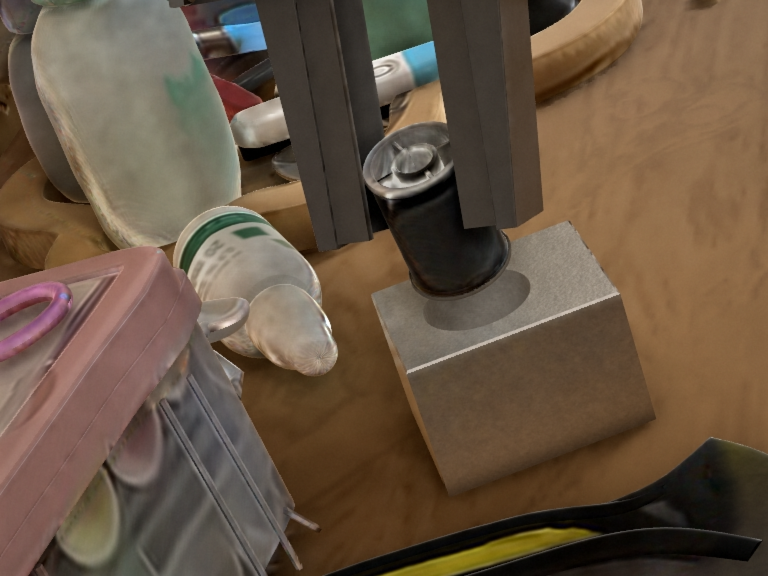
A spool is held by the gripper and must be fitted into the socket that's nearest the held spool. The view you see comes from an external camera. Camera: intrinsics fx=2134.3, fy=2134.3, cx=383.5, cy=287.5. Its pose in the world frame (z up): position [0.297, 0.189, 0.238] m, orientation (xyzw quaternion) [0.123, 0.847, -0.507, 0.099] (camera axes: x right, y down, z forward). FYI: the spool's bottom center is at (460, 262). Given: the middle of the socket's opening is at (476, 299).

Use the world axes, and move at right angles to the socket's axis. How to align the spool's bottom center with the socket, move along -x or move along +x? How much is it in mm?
-x, 0.9 mm

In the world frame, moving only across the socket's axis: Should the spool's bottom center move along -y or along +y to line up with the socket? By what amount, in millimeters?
-y, 0.4 mm

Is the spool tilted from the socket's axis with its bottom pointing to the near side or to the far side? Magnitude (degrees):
Far side, 12 degrees

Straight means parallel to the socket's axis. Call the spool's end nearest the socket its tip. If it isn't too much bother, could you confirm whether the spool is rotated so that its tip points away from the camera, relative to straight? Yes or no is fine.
Yes

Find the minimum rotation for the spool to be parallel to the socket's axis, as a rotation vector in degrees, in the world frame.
[12, -5, 0]

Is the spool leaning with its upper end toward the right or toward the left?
Its upper end is leaning toward the left.

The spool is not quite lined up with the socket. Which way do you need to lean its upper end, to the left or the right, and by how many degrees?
To the right, 5°

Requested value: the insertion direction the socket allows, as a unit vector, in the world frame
[0.00, 0.00, -1.00]

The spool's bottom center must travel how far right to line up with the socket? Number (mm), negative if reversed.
0.9

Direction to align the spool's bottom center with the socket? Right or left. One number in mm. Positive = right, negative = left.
0.9

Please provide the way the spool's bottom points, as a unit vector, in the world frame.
[-0.08, -0.21, -0.98]
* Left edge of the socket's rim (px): (423, 316)
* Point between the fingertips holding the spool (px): (429, 219)
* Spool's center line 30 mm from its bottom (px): (417, 168)
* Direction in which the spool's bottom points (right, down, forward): [0.34, 0.70, 0.63]

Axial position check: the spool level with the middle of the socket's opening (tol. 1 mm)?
No
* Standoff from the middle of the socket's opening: 10.8 mm
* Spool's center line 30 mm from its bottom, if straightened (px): (423, 151)
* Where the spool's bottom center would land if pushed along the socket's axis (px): (473, 301)
